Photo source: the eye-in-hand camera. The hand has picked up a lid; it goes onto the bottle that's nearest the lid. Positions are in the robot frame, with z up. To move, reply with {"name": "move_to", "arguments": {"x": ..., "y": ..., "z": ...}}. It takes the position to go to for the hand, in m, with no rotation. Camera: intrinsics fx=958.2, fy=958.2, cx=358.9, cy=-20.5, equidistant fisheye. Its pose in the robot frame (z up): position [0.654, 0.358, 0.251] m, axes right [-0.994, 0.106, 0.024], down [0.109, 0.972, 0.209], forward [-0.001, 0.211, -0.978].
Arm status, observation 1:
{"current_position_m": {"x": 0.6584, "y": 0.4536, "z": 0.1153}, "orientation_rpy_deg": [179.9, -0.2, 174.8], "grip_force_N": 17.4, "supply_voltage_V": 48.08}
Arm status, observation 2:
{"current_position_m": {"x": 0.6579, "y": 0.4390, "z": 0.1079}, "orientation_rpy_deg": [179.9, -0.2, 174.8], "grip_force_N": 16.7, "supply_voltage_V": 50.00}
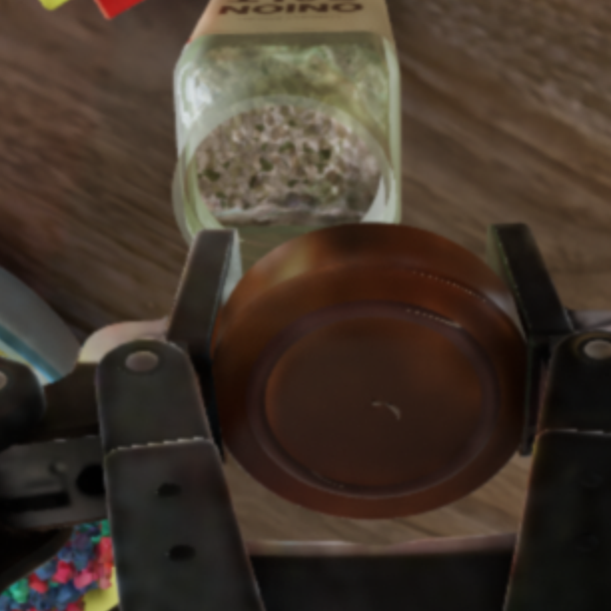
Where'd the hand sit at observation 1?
{"x": 0.6584, "y": 0.4536, "z": 0.1153}
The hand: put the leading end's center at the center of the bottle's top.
{"name": "move_to", "arguments": {"x": 0.6705, "y": 0.4267, "z": 0.0762}}
